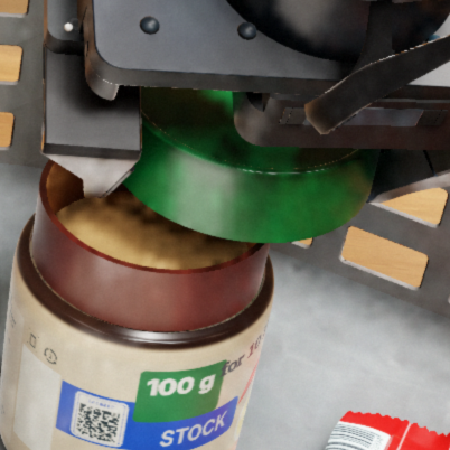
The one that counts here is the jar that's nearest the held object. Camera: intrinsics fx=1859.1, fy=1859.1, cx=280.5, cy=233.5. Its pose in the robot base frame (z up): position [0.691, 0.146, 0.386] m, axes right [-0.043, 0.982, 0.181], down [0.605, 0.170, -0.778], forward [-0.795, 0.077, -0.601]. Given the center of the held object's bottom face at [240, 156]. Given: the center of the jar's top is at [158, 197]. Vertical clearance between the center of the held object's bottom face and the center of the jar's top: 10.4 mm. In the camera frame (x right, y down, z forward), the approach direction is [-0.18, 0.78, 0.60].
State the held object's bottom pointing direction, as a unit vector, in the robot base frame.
[-0.02, 0.00, -1.00]

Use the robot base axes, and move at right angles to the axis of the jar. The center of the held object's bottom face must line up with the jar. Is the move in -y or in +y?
-y

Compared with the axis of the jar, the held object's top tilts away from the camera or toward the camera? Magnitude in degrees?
toward, 1°

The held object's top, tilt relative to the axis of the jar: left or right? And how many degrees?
0°

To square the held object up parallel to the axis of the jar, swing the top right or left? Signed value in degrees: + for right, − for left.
0

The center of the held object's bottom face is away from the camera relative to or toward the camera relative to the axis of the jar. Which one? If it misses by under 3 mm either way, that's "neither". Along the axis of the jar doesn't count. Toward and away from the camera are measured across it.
away
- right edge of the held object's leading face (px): [372, 182]
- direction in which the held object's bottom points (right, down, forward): [-0.18, 0.76, 0.62]
